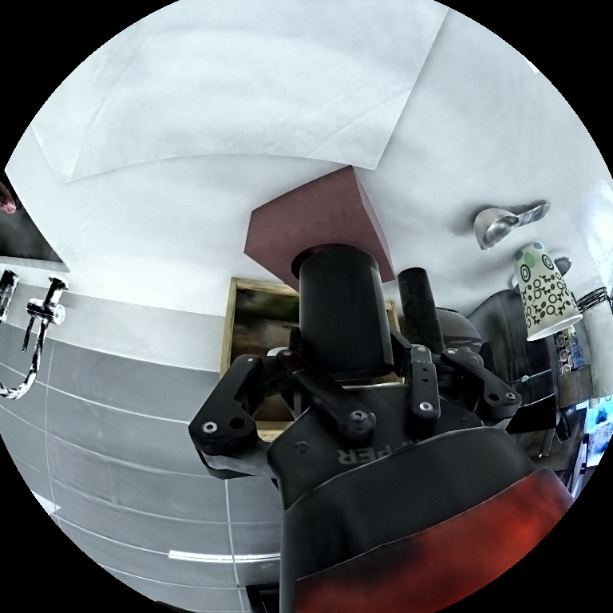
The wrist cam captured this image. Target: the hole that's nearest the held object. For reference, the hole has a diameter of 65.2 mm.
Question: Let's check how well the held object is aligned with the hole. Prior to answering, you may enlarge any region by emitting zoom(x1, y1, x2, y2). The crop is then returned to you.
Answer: zoom(220, 160, 450, 390)
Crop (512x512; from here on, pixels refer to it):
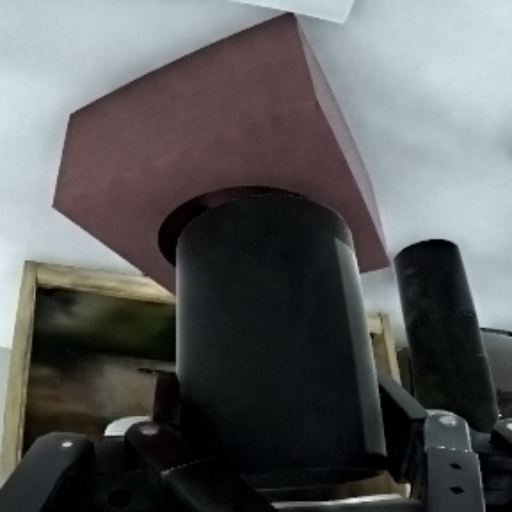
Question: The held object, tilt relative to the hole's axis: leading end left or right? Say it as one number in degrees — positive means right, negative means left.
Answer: 0
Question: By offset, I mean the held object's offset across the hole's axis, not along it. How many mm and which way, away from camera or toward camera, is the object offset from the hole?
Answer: 3.7 mm toward the camera.
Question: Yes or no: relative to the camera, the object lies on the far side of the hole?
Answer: No
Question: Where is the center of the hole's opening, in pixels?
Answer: (245, 241)
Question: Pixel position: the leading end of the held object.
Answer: (264, 244)
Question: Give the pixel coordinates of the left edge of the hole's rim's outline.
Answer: (159, 249)
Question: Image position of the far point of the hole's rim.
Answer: (250, 283)
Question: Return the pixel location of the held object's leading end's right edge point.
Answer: (348, 238)
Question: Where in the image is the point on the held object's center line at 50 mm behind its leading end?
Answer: (275, 378)
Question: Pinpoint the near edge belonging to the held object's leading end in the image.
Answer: (260, 191)
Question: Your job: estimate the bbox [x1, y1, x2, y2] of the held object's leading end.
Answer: [177, 191, 349, 284]
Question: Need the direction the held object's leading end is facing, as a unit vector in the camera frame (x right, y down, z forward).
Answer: [-0.02, -0.92, 0.39]
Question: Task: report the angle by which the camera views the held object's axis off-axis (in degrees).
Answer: 58 deg
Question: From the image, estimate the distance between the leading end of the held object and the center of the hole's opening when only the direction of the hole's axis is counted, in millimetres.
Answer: 4.1 mm
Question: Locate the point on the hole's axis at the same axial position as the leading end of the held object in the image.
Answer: (246, 251)
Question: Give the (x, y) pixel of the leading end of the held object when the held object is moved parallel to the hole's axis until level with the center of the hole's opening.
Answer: (263, 234)
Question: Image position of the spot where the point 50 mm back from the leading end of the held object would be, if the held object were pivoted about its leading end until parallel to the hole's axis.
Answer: (274, 377)
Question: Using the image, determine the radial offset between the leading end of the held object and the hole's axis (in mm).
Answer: 7.5 mm
